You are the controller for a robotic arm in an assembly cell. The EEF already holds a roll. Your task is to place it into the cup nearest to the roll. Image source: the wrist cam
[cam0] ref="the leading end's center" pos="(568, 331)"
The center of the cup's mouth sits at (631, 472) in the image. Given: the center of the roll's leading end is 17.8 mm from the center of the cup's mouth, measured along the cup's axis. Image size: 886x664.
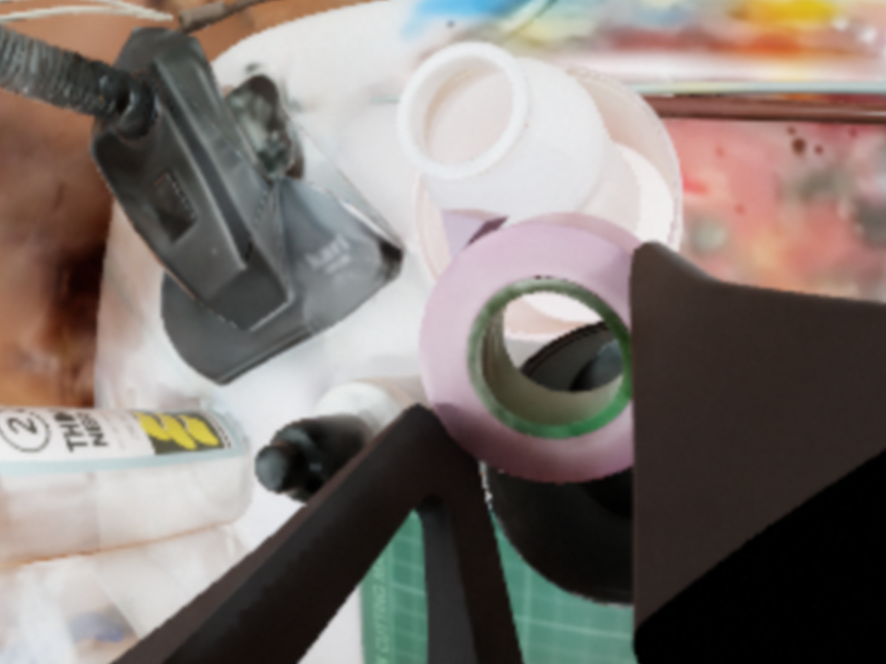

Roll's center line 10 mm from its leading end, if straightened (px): (551, 331)
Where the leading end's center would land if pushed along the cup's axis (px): (590, 331)
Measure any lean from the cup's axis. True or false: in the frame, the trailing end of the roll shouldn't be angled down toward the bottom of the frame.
True
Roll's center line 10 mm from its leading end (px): (556, 347)
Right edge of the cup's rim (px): (787, 468)
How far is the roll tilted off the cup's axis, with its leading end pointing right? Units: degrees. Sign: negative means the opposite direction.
-3
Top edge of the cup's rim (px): (630, 322)
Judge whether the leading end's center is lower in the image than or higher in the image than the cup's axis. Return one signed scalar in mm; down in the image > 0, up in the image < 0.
-30
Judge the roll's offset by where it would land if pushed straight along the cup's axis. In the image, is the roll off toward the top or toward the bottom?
Top
